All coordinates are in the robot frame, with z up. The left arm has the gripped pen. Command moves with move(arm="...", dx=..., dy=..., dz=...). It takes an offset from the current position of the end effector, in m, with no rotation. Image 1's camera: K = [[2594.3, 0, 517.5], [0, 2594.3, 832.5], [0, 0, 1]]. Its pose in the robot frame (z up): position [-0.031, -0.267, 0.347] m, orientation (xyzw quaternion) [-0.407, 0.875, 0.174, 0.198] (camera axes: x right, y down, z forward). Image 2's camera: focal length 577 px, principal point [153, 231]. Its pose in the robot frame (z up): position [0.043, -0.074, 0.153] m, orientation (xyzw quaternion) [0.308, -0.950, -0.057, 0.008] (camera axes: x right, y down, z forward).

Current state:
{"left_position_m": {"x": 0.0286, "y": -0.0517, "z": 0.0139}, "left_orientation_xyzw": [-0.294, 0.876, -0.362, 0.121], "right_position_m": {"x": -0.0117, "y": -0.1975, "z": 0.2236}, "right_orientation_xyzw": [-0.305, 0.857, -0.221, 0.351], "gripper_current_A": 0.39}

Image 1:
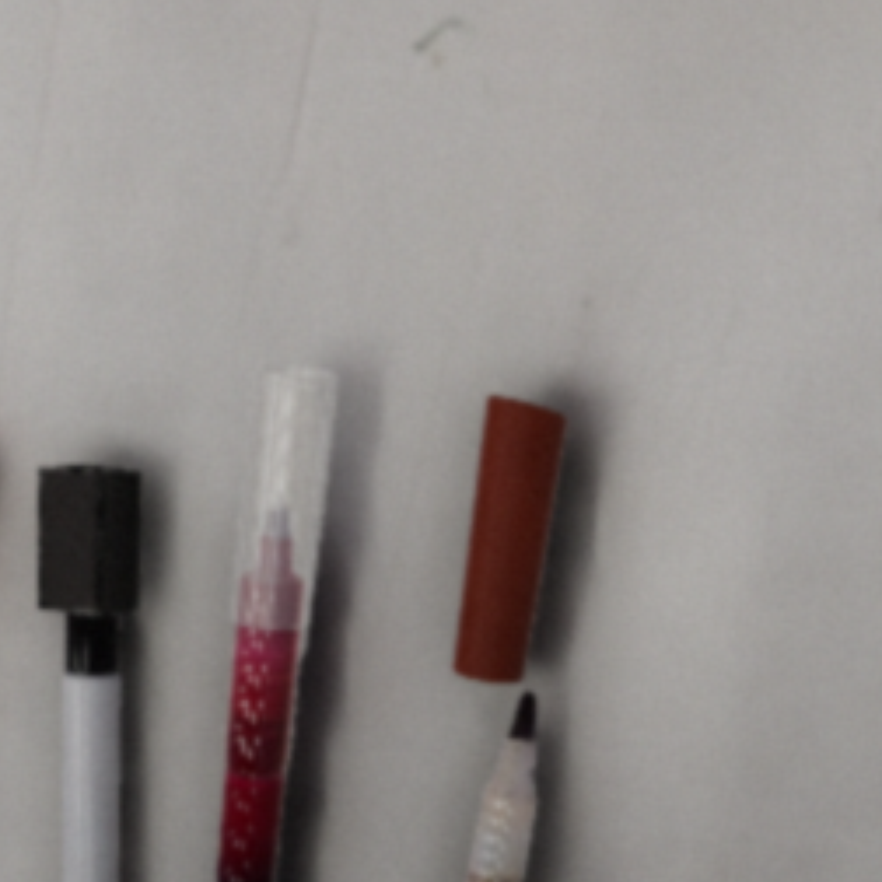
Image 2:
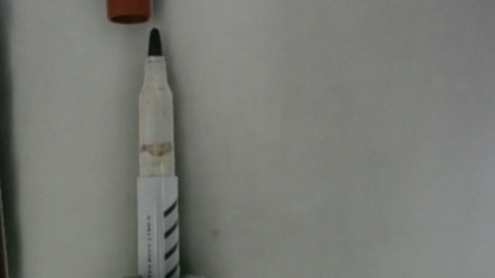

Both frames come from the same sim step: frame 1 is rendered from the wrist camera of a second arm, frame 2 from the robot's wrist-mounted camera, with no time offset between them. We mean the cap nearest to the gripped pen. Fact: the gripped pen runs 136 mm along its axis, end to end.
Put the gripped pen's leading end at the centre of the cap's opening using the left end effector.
move(arm="left", dx=0.0057, dy=0.0024, dz=0.0029)
